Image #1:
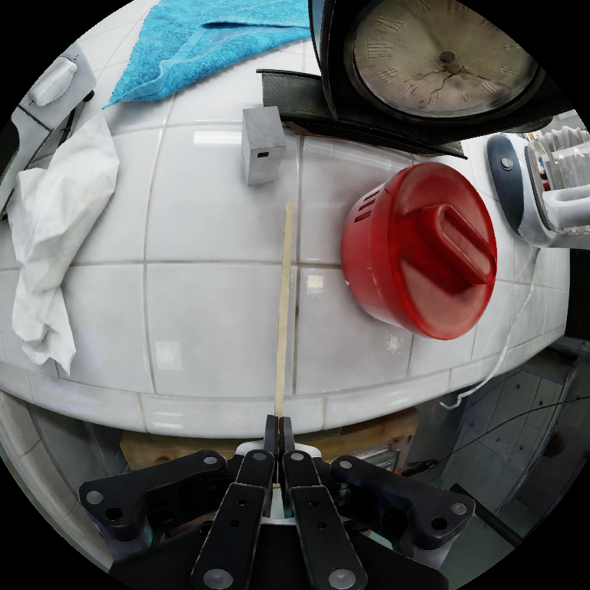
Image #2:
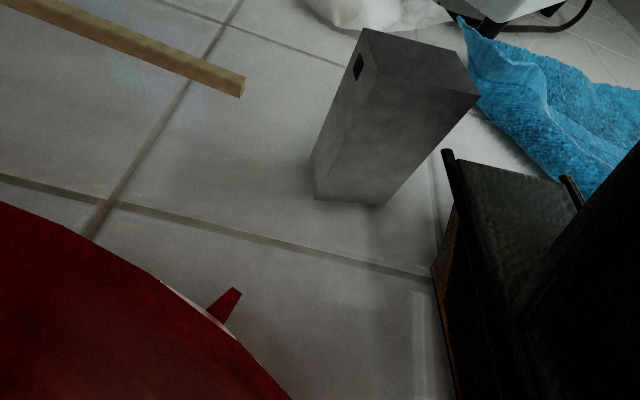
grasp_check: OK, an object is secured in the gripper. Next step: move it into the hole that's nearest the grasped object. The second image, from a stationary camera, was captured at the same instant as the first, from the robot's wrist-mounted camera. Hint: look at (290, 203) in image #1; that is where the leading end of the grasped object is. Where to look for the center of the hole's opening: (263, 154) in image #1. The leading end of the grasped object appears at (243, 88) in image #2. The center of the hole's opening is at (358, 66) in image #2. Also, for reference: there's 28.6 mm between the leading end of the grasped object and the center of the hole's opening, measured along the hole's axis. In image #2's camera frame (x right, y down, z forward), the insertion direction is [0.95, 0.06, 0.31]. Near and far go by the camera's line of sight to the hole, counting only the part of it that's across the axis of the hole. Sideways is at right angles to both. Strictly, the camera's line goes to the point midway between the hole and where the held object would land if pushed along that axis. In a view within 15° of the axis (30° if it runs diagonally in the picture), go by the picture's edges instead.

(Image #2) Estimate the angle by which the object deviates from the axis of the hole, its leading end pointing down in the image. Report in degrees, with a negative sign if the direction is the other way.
12
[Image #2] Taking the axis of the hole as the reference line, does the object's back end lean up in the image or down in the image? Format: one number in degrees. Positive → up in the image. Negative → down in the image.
12
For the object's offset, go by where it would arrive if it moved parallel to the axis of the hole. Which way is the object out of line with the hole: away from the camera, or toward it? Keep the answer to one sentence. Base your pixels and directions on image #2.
It is out of line toward the camera.
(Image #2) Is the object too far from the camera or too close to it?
Too close to the camera, by 5 mm.
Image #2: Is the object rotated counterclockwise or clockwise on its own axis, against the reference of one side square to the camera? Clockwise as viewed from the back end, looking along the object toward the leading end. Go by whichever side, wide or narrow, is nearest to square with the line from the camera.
Clockwise
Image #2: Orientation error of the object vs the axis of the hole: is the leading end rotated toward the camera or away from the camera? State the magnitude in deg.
Toward, 12 deg
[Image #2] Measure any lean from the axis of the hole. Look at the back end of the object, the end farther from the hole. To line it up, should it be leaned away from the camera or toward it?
Toward it
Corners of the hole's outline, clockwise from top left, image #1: (257, 153), (269, 151), (268, 156), (257, 157)
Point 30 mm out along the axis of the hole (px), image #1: (273, 205)
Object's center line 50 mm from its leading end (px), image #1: (284, 297)
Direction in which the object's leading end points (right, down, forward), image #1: [0.06, -1.00, -0.02]
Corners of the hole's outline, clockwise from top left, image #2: (360, 50), (364, 64), (356, 82), (352, 68)
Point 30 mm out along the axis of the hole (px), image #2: (239, 41)
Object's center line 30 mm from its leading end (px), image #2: (103, 31)
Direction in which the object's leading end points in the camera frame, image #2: [0.93, 0.32, 0.19]
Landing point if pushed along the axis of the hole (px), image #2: (357, 107)
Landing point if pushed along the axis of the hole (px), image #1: (279, 156)
